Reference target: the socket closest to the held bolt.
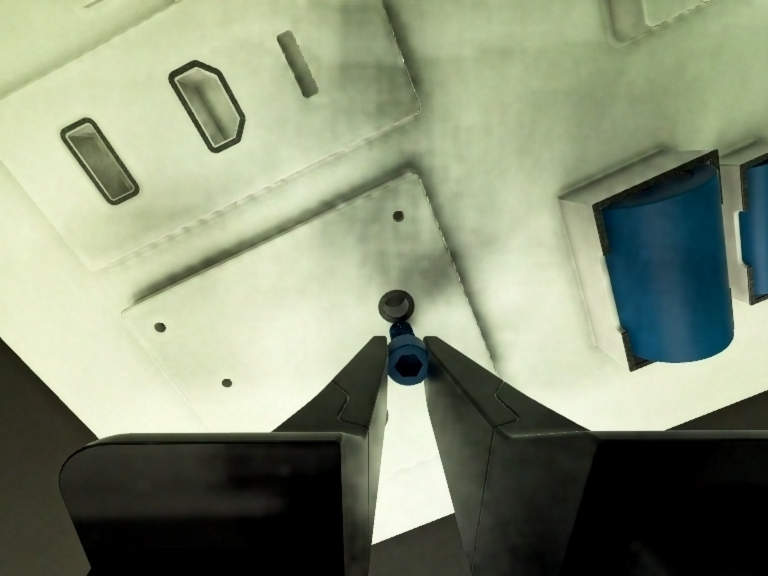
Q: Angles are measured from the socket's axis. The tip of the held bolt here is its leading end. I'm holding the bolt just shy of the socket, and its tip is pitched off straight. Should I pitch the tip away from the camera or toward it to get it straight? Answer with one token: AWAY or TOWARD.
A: TOWARD
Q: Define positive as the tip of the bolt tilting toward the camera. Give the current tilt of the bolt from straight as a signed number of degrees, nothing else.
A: -8.2
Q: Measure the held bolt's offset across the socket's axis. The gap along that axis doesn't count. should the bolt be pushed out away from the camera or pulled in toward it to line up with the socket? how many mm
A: pulled in toward the camera, 8.6 mm
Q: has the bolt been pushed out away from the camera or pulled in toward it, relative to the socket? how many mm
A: pushed out away from the camera, 8.6 mm
